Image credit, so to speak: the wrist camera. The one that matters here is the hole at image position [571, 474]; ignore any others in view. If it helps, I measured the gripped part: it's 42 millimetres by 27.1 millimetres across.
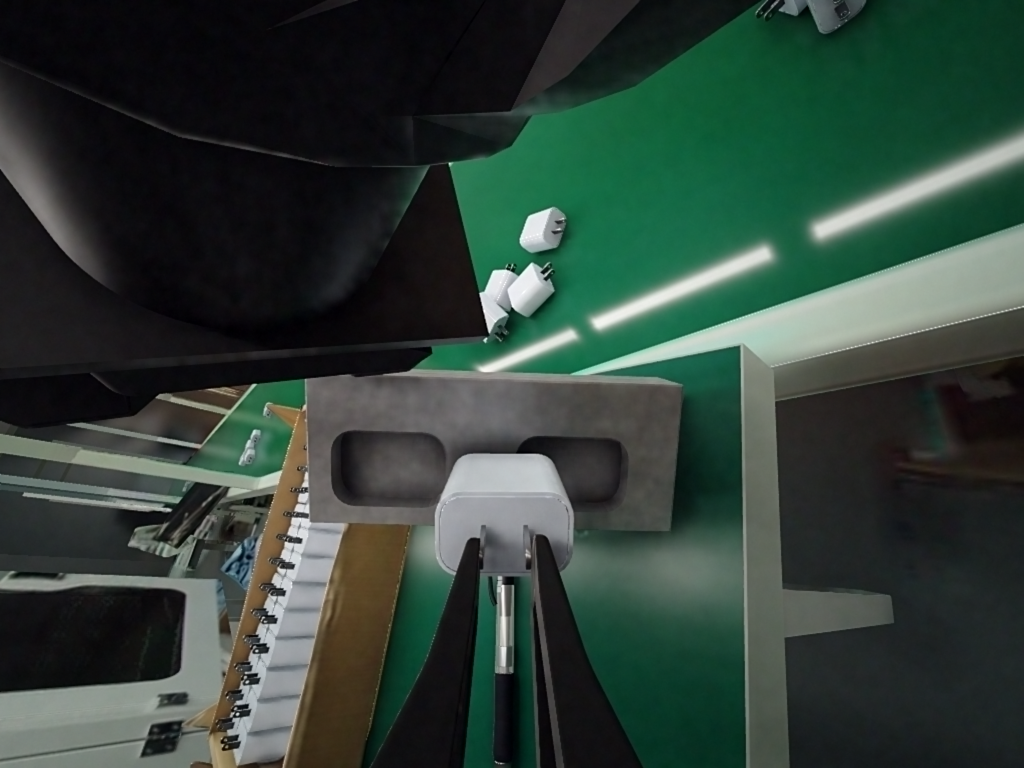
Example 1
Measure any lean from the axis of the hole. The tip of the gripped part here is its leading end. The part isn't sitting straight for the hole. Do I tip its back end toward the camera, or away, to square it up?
Away
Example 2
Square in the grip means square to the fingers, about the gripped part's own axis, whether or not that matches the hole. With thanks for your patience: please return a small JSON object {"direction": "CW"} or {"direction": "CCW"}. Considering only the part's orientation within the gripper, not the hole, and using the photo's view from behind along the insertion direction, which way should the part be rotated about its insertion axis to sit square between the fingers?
{"direction": "CW"}
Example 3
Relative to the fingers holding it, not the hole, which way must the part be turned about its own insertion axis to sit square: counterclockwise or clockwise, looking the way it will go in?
Clockwise
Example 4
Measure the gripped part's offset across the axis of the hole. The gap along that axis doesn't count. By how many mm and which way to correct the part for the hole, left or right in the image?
28.0 mm right
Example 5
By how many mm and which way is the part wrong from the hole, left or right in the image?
28.0 mm left
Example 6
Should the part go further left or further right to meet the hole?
right
